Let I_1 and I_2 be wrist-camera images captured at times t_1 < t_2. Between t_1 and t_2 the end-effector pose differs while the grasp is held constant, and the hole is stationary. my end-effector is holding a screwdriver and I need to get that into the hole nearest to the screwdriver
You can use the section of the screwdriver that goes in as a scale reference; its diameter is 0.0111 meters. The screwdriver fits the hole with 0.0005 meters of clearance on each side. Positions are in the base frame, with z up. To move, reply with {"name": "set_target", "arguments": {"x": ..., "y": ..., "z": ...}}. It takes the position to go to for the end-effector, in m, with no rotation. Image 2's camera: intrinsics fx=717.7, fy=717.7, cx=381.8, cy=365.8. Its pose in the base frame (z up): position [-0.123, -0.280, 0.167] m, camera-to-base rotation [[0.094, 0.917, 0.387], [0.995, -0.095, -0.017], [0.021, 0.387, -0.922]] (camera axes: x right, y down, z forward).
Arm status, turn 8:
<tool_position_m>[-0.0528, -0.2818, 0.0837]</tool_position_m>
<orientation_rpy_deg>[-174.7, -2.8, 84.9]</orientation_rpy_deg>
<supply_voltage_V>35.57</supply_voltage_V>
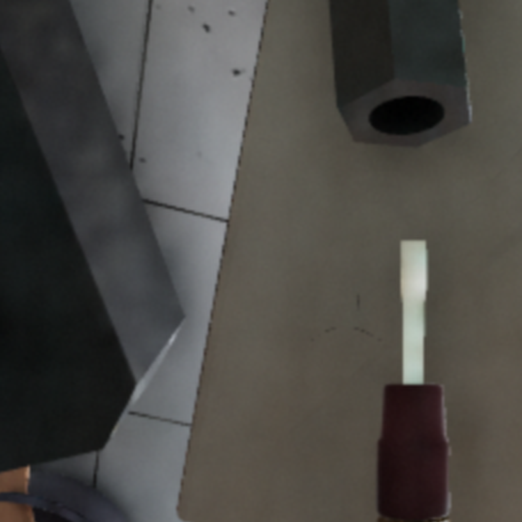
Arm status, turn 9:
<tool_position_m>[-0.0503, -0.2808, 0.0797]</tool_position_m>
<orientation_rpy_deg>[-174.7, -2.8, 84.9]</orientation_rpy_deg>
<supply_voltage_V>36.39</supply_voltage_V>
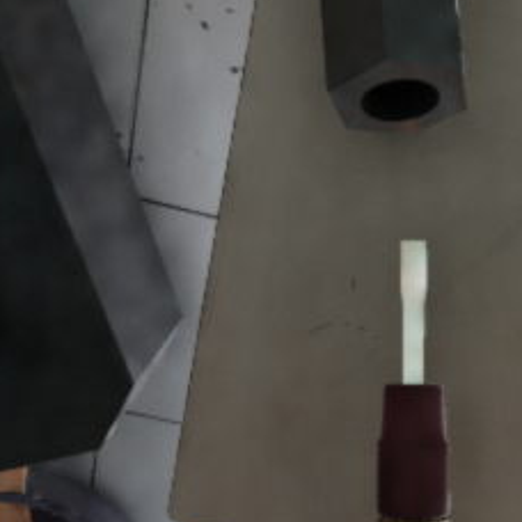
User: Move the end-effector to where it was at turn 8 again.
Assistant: {"name": "set_target", "arguments": {"x": -0.0528, "y": -0.2818, "z": 0.0837}}
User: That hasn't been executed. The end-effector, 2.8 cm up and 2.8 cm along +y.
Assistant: {"name": "set_target", "arguments": {"x": -0.0503, "y": -0.2528, "z": 0.1077}}
